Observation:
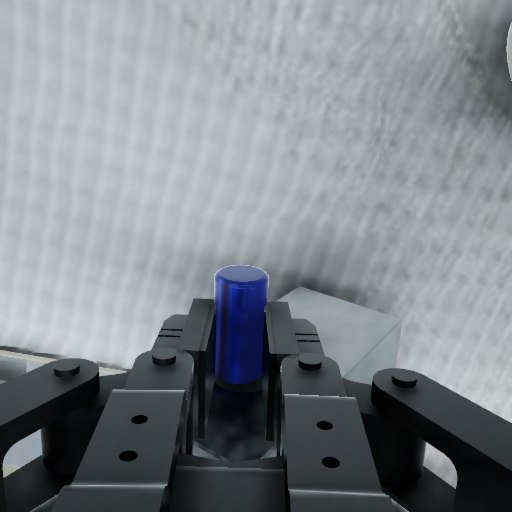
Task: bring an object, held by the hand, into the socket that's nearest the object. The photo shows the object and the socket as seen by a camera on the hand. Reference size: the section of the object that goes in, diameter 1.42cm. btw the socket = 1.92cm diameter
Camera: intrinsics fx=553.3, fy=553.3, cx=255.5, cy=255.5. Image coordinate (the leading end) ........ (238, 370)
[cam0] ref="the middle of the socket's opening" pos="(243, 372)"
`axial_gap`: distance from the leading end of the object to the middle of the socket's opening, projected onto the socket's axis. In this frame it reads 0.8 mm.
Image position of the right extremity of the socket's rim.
(276, 373)

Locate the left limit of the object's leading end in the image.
(213, 369)

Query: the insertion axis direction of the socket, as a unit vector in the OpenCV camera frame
[-0.04, 0.93, 0.37]

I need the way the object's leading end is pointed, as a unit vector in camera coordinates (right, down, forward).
[-0.04, 0.94, 0.34]

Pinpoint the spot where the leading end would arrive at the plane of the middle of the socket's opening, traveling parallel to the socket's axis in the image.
(238, 372)

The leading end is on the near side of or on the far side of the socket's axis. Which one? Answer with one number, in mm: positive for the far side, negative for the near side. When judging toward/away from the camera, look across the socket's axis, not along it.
-0.4
